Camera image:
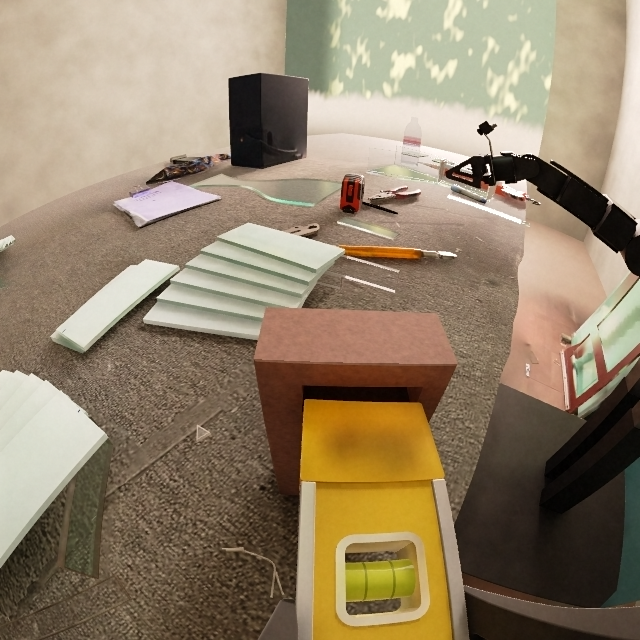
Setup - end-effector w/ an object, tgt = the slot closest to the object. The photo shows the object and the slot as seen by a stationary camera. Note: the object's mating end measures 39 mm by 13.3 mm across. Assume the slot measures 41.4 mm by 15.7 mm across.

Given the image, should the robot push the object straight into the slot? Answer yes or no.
No. Roll the object 2° anticlockwise, as seen from its back end. Shift the object 2.6 mm further from the camera. Then push it straight in.
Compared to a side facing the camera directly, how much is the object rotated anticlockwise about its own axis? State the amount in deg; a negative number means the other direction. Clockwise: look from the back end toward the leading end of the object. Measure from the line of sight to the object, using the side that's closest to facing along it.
-13
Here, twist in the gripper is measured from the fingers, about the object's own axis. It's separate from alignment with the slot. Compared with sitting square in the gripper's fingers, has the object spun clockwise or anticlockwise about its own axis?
Anticlockwise
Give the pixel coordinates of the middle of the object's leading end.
(362, 408)
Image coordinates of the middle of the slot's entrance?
(361, 400)
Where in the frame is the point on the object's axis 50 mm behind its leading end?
(374, 561)
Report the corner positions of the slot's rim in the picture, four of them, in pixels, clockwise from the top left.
(301, 385), (423, 386), (412, 412), (301, 412)
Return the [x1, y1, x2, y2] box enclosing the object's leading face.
[303, 398, 421, 415]
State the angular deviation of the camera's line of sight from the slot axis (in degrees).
54°
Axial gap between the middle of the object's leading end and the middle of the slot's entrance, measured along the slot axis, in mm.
5.0 mm
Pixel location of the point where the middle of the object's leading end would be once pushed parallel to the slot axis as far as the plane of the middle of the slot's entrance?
(361, 396)
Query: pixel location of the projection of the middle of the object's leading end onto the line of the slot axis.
(362, 412)
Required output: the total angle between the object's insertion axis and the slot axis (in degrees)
0°
